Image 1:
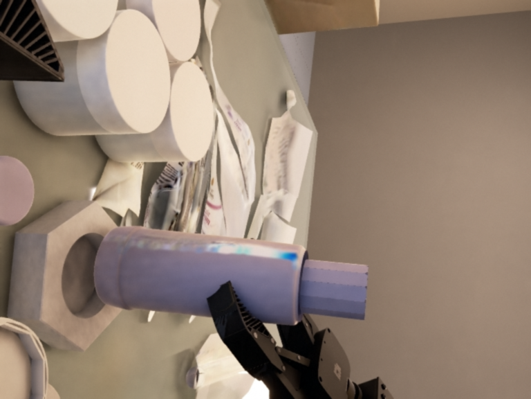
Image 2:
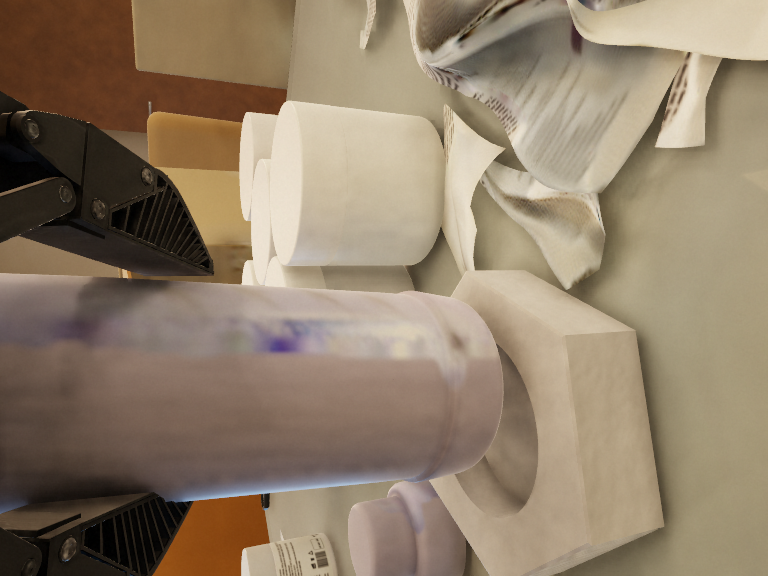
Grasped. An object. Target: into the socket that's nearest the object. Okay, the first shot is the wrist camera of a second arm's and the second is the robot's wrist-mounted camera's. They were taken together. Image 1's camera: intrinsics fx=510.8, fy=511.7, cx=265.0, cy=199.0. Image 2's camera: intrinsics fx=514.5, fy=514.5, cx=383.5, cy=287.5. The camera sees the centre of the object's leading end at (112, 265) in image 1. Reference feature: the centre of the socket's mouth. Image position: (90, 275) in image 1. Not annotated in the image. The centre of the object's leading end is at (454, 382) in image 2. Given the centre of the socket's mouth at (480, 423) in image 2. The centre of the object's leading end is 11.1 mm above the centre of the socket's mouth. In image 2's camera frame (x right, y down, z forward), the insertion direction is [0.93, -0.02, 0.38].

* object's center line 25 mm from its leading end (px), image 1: (137, 267)
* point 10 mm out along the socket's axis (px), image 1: (100, 275)
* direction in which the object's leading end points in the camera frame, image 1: [-0.98, -0.07, 0.21]
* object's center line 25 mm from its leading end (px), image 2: (403, 383)
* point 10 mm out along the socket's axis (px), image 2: (460, 426)
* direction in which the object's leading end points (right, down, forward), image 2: [0.89, 0.07, 0.45]
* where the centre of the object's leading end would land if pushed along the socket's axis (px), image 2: (476, 380)
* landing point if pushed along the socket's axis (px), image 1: (102, 264)
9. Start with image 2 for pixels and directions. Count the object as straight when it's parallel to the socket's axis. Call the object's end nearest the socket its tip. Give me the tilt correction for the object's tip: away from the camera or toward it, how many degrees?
Toward the camera, 6°
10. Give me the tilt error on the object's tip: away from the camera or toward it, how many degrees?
Away from the camera, 6°
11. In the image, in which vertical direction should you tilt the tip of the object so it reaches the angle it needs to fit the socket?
Up
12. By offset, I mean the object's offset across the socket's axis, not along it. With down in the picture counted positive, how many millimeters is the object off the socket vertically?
-18 mm
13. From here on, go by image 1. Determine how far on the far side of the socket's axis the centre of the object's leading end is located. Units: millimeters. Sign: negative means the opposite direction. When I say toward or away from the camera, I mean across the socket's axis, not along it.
15
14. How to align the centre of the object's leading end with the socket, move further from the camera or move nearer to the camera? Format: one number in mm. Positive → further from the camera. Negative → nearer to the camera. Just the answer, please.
-15
